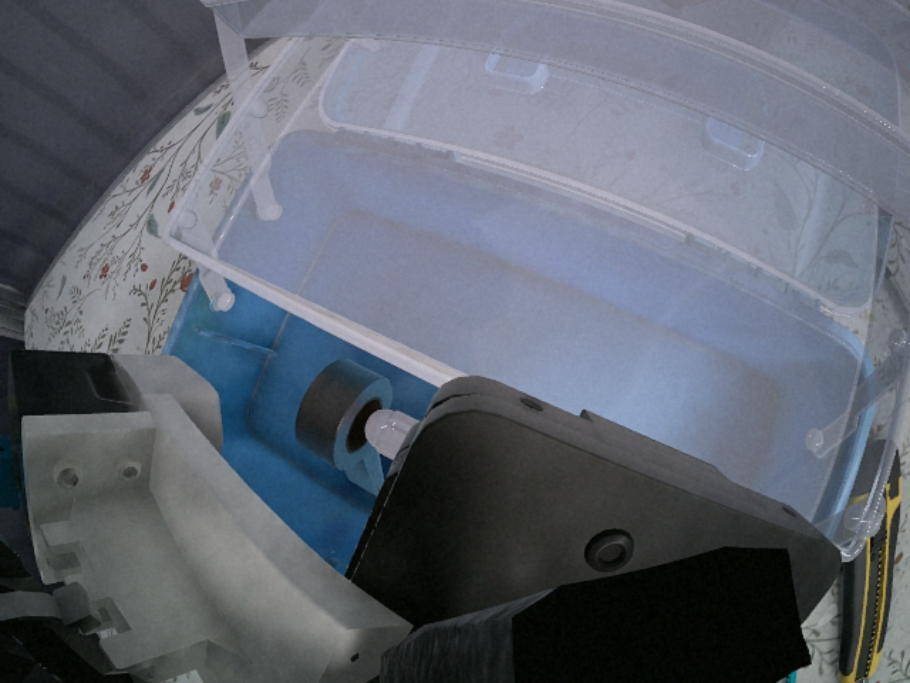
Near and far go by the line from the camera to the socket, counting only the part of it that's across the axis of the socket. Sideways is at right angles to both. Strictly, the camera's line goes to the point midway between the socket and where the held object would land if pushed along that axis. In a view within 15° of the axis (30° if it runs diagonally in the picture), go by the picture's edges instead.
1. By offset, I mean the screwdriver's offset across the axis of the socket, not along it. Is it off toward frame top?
Yes
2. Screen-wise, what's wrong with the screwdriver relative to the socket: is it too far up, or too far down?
It's too far up on the screen.
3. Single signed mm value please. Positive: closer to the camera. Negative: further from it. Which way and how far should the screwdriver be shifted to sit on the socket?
-4
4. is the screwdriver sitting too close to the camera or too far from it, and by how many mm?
too close to the camera, 4 mm
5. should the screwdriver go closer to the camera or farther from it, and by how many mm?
farther from the camera, 4 mm
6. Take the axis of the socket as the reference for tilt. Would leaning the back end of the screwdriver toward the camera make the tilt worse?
No
